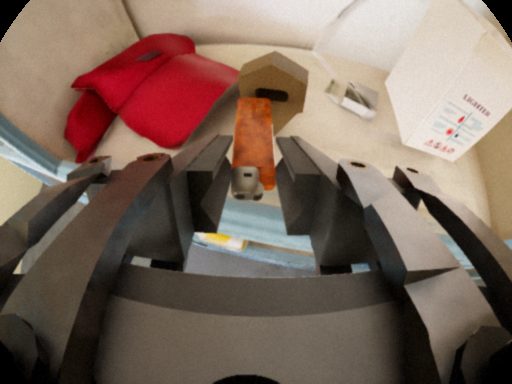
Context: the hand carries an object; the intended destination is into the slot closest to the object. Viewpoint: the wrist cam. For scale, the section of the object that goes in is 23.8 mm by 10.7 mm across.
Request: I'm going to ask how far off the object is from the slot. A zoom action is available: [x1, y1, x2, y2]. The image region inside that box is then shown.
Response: [170, 30, 330, 190]
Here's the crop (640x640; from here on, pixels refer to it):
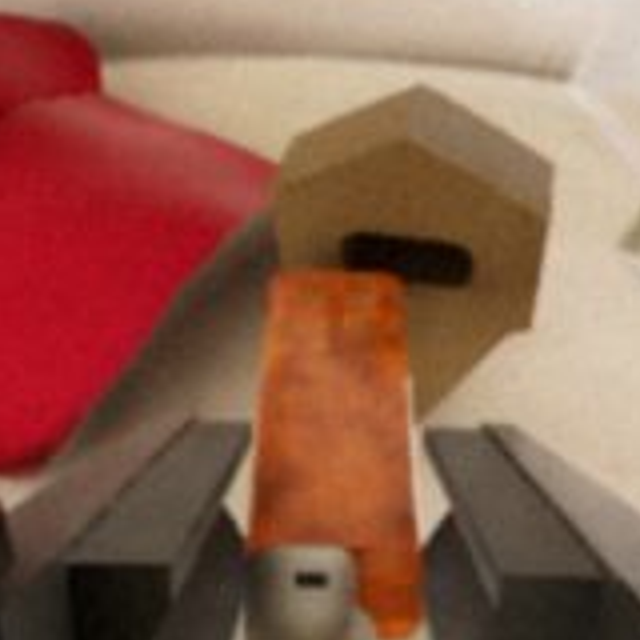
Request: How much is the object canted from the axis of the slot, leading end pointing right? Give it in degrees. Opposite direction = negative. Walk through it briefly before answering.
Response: Leading end at (336, 291)
50 mm back along its center line: (334, 499)
If it were straight, that would be at (264, 521)
The difference has a component of 61.9 px right
At about 6.79 px/mm, that's 61.9 / 6.79 = 9.1 mm
Its rear end leans asin(9.1 / 50) = 10° that way, so its leading end points left
=> -10
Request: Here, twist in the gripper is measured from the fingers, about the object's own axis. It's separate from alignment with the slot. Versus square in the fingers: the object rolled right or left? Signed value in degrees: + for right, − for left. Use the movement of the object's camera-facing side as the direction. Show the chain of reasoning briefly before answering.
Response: Across its leading end, its midline runs from (271, 290) to (401, 294)
Square in the fingers, that would run from (271, 291) to (401, 293)
So it's rolled about 1° right
=> 1
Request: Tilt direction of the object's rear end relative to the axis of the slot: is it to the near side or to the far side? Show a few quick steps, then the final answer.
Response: If it were straight, the object would be seen about 46° from end-on
It's seen about 36° from end-on
Its rear end leans 46 - 36 = 10° to the near side, so its leading end points to the far side
=> Near side
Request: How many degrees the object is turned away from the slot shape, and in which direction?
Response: 5° clockwise
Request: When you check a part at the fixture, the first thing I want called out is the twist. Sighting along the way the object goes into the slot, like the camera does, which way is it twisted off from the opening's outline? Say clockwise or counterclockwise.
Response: clockwise
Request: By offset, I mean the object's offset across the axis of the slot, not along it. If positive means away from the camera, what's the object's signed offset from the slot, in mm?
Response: +5.4 mm
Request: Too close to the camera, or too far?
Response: Too far.
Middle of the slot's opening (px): (406, 260)
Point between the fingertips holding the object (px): (336, 502)
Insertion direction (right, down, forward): [0.21, -0.92, 0.34]
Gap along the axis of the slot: 7.8 mm
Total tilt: 15°
